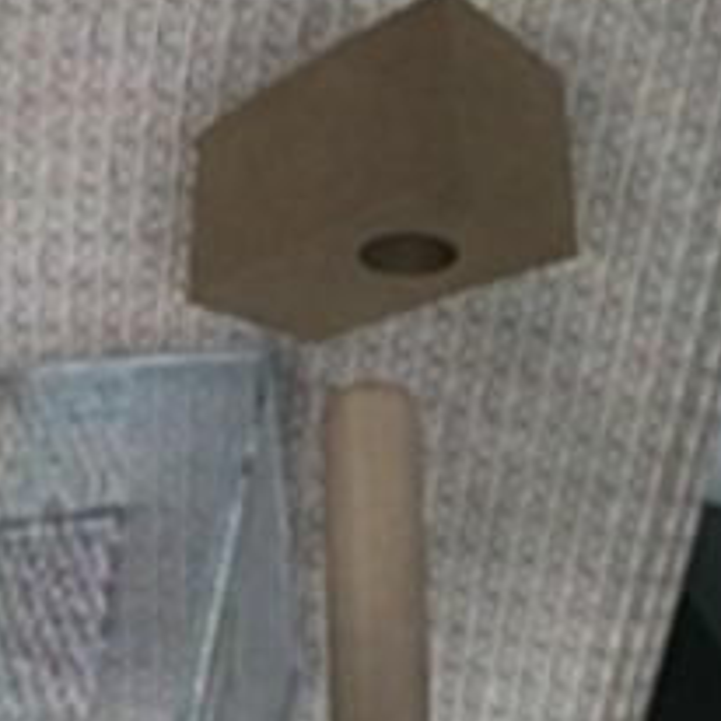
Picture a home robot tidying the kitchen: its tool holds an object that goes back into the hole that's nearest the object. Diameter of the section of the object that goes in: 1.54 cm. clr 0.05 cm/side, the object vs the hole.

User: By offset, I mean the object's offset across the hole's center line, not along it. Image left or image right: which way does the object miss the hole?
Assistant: Image left
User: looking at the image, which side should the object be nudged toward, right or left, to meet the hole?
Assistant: right
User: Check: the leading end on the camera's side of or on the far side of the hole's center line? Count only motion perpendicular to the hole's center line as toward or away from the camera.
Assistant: camera's side
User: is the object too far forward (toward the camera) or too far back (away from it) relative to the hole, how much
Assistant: too far forward, 4.6 mm
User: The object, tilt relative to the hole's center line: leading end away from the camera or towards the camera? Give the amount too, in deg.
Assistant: 0 degrees
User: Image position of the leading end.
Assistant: [370, 387]
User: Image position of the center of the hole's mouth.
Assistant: [408, 255]
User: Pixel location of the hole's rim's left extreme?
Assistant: [357, 255]
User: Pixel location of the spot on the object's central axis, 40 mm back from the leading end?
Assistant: [378, 639]
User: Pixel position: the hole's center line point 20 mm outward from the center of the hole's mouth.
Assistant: [409, 361]
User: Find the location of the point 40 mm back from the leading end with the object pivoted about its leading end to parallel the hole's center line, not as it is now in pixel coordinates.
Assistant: [370, 639]
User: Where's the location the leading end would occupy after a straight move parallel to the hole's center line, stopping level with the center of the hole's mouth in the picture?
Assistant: [369, 243]
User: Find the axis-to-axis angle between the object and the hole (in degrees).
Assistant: 2 degrees
